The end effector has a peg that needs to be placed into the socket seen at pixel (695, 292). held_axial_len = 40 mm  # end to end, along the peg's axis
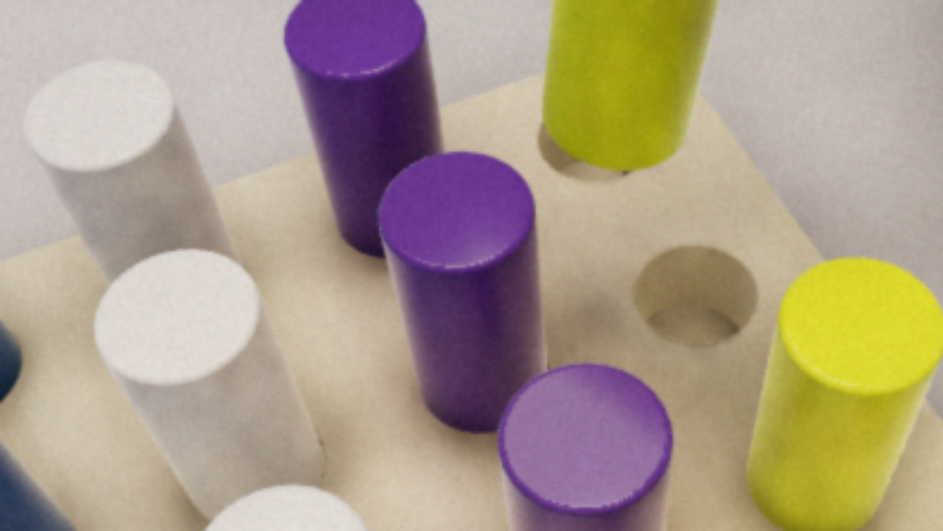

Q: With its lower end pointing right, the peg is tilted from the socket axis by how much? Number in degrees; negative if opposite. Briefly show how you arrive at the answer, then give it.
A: Lower end at [615, 119]
10 mm back along its center line: [629, 35]
If it were straight, that would be at [616, 40]
The difference has a component of 12.6 px right
At about 11.16 px/mm, that's 12.6 / 11.16 = 1.1 mm
Its upper end leans asin(1.1 / 10) = 6° that way, so its lower end points left
Final answer: -6
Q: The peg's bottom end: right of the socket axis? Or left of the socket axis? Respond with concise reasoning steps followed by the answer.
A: Lower end at [615, 119], socket at [695, 292]
Gap along the axis ≈ 27.4 mm
Pushed straight in, it lands at [613, 288]
Its miss has a component of 82.2 px left
Scale that way ≈ 8.71 px/mm
Offset = 82.2 / 8.71 = 9.4 mm
Final answer: Left
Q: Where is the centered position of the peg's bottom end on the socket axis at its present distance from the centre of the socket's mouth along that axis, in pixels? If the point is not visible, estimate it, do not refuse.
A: [713, 123]
